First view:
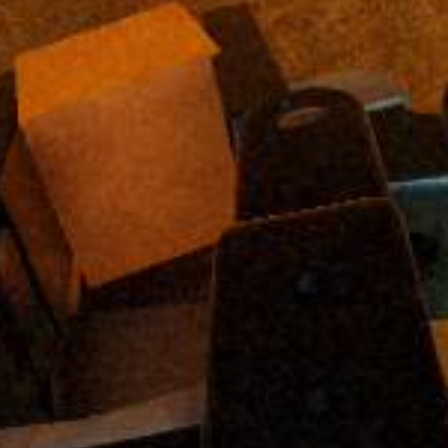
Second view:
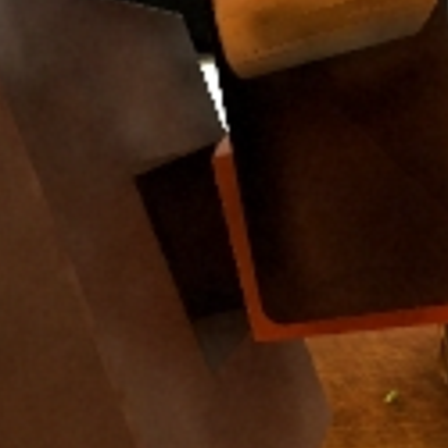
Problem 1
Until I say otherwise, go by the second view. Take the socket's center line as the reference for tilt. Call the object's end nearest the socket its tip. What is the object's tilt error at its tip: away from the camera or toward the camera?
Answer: The tip is off by 13° toward the camera.
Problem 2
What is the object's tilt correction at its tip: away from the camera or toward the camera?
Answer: The tip needs 13° away from the camera.
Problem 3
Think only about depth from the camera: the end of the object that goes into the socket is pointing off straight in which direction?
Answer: Toward the camera
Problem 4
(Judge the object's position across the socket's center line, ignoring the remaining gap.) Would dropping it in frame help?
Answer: Yes
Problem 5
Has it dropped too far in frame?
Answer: No
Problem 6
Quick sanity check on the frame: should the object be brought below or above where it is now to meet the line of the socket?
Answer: Below
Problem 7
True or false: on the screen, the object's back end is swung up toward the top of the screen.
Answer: False
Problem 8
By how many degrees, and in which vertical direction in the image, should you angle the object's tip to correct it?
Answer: 8° down
